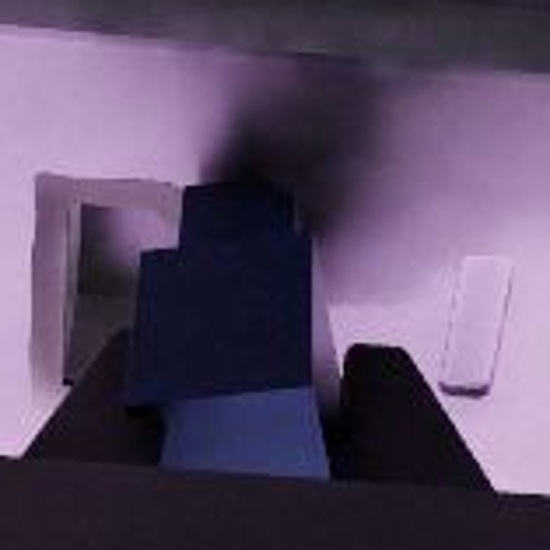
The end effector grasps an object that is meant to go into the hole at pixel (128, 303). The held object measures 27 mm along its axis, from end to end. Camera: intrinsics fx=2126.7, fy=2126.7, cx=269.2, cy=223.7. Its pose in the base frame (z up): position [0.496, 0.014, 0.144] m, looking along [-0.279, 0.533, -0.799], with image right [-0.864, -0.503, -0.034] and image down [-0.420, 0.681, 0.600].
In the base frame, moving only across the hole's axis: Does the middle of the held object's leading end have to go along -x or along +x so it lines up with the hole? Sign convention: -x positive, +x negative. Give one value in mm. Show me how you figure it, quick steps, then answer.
Move right ≈ -9.4 mm, along [-0.91, -0.41, 0.00]
Move farther from the camera ≈ 6.3 mm, along [-0.41, 0.91, 0.00]
x: -9.4 × -0.91 + 6.3 × -0.41 = 6.0 mm
Answer: -6.0

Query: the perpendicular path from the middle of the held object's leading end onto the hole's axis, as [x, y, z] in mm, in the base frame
[5.9, 9.6, 0.0]

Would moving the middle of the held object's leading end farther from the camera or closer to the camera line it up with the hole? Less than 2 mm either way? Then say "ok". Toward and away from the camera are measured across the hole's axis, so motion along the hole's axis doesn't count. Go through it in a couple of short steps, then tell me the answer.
Leading end at (255,268), hole at (128,303)
Gap along the axis ≈ 2.0 mm
Pushed straight in, it lands at (256,251)
Its miss has a component of 63.6 px closer to the camera
Scale that way ≈ 10.17 px/mm
Offset = 63.6 / 10.17 = 6.3 mm
Answer: Farther
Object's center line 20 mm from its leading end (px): (247,448)
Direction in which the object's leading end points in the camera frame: [0.02, -0.59, 0.81]
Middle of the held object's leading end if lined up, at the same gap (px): (126,319)
